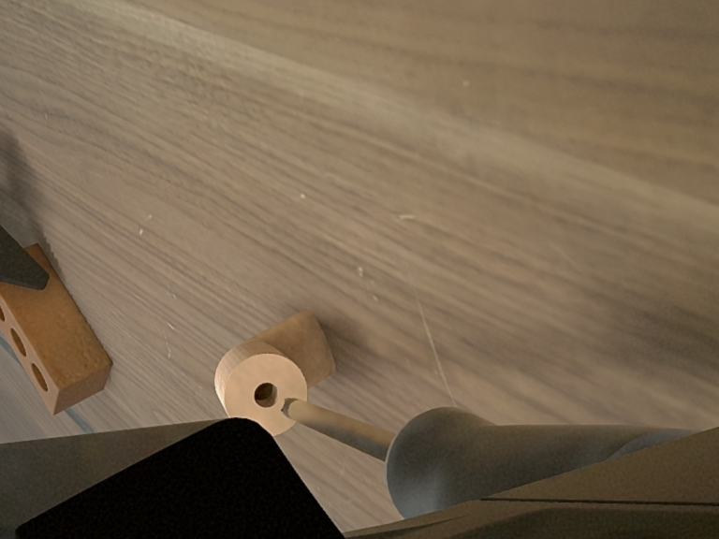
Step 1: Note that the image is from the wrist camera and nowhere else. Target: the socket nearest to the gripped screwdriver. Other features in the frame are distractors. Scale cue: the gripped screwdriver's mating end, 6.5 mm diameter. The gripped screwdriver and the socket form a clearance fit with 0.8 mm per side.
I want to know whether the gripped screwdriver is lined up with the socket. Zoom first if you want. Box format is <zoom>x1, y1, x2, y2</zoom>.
<zoom>230, 360, 330, 460</zoom>
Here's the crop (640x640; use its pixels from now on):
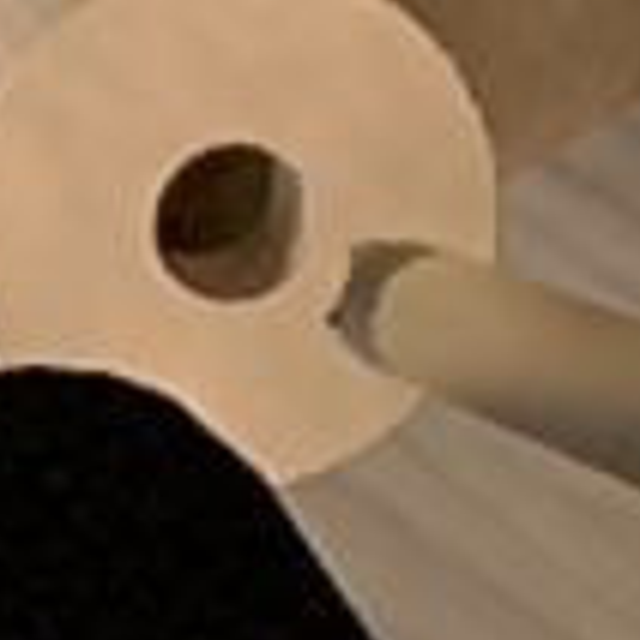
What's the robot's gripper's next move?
Tilt the gripped screwdriver's tail end 5 degrees to the left and 4 degrees toward the bottom of the picture, pivoting on its leading end. Move the gripped screwdriver 6 mm to the left and 3 mm toward the top of the picture. Then slide it straight in.
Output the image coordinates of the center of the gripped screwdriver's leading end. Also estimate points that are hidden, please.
(365, 292)
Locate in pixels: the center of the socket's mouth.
(233, 223)
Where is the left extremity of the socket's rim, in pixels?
(152, 227)
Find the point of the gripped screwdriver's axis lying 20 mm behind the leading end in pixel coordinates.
(479, 338)
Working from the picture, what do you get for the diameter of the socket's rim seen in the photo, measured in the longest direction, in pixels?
164
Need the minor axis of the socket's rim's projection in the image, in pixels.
156
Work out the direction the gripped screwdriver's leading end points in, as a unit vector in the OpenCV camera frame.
[-0.35, 0.05, 0.94]
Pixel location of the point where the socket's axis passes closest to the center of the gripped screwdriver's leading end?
(251, 244)
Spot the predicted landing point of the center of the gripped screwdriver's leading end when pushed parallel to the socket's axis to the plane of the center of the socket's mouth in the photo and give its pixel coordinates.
(345, 270)
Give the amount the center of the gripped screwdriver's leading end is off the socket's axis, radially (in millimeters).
6
